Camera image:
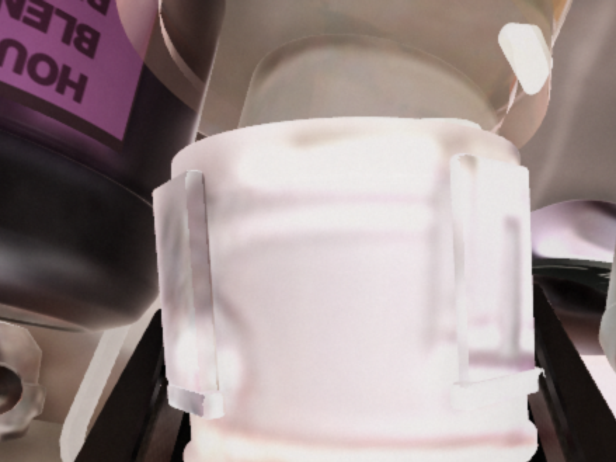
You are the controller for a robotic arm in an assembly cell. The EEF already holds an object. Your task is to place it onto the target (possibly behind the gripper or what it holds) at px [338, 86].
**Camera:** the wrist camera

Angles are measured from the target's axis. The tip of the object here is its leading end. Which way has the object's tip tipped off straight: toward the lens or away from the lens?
Toward the lens, by 11°.
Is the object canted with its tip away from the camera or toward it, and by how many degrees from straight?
Tip toward the camera, 11°
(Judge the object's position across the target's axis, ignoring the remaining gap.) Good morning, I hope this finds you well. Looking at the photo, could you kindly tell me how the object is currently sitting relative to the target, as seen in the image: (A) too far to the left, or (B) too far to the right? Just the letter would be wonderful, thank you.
B
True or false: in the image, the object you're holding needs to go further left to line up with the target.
True
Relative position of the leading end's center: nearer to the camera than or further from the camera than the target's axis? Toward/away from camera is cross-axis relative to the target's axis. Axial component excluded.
Further
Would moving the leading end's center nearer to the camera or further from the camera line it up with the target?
Nearer
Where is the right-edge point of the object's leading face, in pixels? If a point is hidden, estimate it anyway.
(509, 166)
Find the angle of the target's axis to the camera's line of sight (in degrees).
59°
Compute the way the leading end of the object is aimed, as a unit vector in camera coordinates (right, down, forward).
[-0.05, -1.00, -0.07]
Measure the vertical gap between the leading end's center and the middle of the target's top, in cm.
1.01 cm
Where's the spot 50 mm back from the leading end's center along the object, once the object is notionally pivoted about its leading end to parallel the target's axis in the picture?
(296, 433)
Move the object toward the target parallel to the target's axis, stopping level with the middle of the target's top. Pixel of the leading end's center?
(359, 120)
